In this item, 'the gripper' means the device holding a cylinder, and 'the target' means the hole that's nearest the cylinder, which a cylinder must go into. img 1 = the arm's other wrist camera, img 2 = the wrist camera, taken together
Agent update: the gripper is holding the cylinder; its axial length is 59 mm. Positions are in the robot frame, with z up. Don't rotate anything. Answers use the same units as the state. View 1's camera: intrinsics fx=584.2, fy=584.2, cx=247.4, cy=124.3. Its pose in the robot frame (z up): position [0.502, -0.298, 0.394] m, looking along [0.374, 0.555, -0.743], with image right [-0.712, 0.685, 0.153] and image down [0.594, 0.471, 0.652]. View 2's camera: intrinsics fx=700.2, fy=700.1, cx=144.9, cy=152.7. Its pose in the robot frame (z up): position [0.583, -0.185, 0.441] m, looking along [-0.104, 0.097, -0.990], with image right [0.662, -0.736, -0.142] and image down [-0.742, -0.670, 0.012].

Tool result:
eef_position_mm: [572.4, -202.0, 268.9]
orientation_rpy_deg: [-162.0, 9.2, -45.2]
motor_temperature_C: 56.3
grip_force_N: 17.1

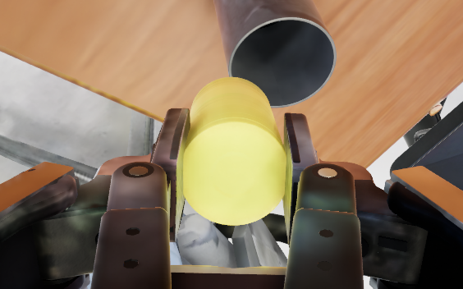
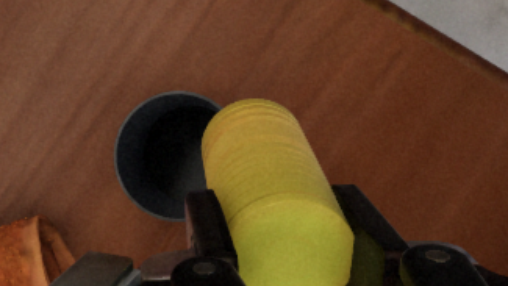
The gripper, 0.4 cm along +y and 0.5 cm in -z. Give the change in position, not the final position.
[0.0, 4.0, -5.0]
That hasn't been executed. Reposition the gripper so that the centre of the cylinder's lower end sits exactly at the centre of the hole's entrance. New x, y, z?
[553.5, -186.5, 243.2]
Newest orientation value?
[-162.0, 9.2, -45.2]
